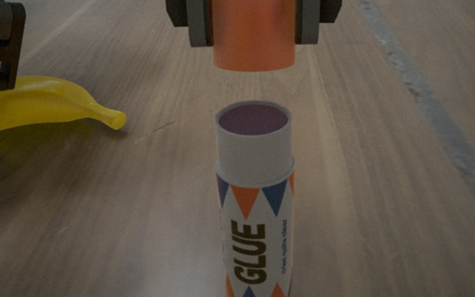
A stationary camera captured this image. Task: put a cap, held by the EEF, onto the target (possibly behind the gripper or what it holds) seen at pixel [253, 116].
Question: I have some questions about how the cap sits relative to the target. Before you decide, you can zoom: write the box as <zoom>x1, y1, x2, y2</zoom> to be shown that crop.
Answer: <zoom>110, 0, 360, 250</zoom>
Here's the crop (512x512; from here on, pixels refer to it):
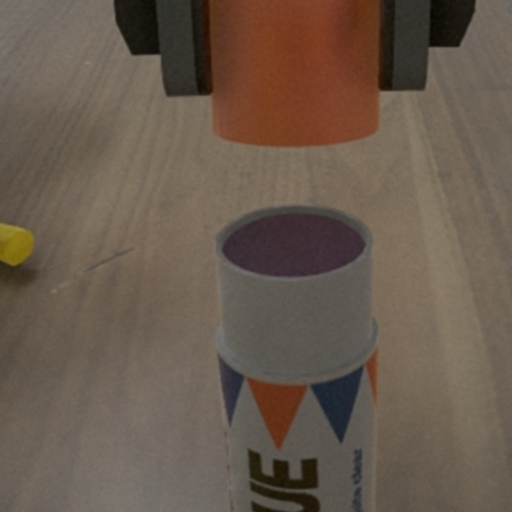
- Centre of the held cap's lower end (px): (295, 127)
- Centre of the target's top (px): (293, 239)
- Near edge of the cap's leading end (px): (296, 147)
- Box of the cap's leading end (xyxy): [212, 111, 379, 147]
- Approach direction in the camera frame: [0.05, 0.85, 0.53]
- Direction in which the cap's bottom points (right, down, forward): [0.02, 0.92, 0.38]
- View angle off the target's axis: 62 degrees
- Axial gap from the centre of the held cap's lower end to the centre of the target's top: 12 mm
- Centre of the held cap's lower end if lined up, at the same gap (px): (291, 168)
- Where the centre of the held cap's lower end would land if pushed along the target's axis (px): (297, 194)

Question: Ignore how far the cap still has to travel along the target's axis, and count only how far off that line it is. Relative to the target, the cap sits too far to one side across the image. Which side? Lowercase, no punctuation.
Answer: right

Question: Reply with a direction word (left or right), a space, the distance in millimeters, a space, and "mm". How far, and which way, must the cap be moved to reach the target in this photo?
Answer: left 1 mm

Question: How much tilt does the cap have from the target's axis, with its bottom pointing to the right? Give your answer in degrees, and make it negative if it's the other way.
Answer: -1

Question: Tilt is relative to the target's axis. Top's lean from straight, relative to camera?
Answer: 10° away from the camera.

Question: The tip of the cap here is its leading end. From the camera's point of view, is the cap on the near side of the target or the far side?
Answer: The far side.
